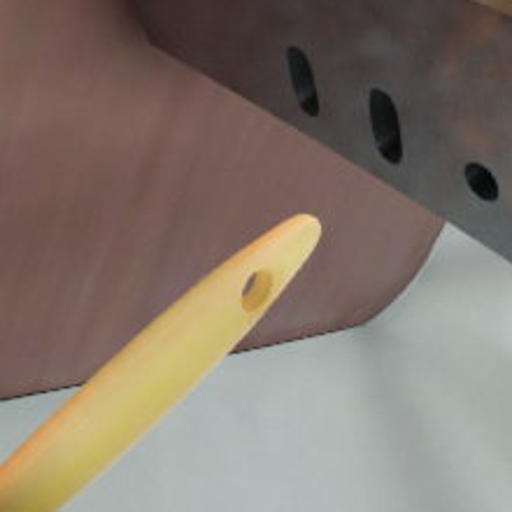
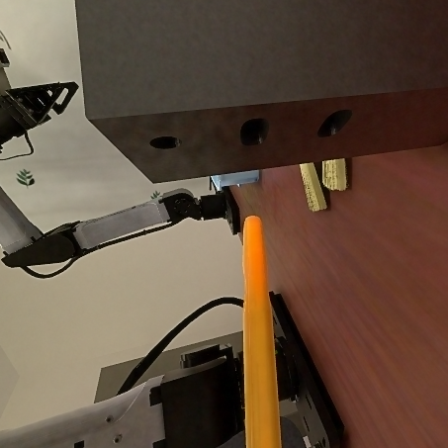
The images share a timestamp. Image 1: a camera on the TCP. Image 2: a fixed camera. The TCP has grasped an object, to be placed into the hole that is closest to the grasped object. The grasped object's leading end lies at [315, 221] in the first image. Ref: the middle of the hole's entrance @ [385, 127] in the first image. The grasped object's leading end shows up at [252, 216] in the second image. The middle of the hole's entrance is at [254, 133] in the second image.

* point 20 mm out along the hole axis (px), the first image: [306, 183]
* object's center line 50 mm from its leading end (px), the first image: [104, 420]
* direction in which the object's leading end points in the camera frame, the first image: [0.71, -0.63, 0.30]
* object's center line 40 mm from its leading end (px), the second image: [261, 399]
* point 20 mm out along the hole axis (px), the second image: [267, 205]
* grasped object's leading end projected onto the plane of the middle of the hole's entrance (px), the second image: [237, 128]
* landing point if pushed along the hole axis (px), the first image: [405, 154]
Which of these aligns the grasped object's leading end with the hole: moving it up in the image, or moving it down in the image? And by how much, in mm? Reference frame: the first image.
up, 6.2 mm
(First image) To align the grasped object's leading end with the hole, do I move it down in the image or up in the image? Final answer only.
up
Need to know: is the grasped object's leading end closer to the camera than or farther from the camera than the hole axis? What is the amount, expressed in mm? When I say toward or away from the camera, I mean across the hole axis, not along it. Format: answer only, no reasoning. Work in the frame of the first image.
closer, 0.2 mm
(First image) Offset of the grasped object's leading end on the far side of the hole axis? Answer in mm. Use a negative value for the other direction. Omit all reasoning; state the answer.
-0.2
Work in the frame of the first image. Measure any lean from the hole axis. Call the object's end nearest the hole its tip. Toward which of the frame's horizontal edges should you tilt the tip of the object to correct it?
Toward the bottom edge
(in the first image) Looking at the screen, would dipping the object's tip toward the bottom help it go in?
Yes
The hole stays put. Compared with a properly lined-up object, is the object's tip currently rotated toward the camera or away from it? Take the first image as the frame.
The tip is rotated 4° away from the camera.
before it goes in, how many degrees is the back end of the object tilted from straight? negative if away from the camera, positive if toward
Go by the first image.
+4°
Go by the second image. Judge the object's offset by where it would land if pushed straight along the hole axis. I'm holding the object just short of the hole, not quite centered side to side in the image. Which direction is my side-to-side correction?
Rightward.
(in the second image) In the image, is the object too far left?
Yes
